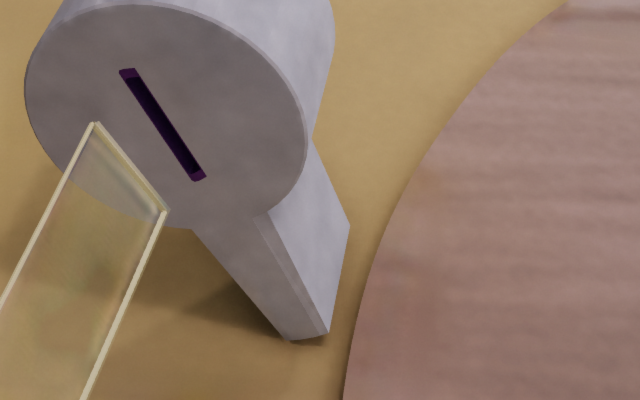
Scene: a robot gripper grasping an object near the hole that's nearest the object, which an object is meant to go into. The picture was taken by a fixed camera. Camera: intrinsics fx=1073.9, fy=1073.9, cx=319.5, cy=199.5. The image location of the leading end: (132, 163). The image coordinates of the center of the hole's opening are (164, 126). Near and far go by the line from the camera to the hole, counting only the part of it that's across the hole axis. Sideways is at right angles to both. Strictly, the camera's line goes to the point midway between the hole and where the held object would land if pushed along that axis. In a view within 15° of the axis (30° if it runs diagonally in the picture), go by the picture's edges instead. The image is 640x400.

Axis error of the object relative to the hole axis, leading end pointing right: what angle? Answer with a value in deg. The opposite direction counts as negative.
1.5
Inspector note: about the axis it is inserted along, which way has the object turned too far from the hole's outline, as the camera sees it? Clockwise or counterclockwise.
counterclockwise
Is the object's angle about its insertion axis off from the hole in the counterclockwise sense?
Yes.
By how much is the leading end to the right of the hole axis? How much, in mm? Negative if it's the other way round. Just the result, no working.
-3.4
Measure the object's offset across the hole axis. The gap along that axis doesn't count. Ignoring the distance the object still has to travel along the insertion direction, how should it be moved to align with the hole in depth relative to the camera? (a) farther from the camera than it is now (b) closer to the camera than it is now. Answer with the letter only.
b
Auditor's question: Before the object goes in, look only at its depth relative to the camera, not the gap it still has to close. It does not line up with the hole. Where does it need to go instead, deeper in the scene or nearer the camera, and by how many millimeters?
Nearer the camera, 8.2 mm
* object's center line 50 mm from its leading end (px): (55, 324)
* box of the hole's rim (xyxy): [124, 75, 201, 174]
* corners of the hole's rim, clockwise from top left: (124, 79), (138, 75), (201, 171), (188, 174)
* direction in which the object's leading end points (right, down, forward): [0.19, -0.67, 0.72]
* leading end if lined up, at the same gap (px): (156, 146)
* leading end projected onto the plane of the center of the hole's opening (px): (141, 143)
